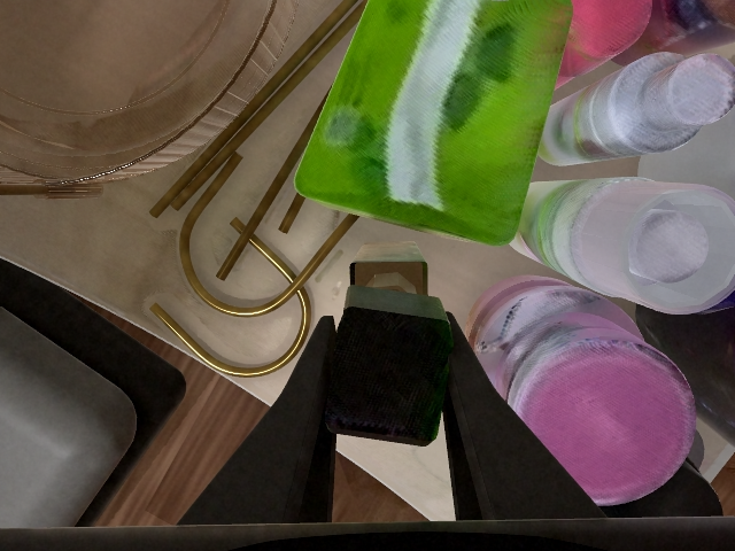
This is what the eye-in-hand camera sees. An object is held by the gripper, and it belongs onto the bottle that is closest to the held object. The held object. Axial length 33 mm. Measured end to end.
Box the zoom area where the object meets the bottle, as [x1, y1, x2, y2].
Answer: [320, 270, 520, 470]
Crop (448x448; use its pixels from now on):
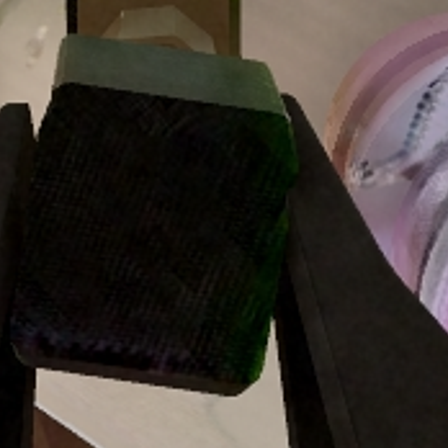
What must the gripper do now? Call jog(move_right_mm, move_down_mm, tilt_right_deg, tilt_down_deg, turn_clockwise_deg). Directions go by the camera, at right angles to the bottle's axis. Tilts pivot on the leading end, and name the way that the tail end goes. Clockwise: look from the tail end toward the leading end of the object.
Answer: jog(0.2, 0.3, -1, 1, 0)
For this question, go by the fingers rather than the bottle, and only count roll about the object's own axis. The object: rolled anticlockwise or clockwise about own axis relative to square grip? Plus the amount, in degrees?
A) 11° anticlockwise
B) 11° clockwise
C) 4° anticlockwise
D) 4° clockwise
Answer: B
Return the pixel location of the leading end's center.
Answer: [149, 163]
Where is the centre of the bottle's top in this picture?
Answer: [152, 104]
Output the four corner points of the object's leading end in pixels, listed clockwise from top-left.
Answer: [60, 31], [273, 62], [235, 291], [28, 260]
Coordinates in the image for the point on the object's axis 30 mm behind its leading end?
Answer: [151, 240]
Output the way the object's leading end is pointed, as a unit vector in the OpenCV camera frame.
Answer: [0.03, -0.15, 0.99]
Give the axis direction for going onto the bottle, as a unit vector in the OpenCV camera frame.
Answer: [0.05, -0.16, 0.99]
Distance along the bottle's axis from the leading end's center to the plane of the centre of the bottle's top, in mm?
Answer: Unclear when looking along the axis: about 20 to 40 mm. A look from the side would settle it.
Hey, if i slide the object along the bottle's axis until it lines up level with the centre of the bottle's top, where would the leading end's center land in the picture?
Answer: [151, 103]
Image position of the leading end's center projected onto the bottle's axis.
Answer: [150, 165]
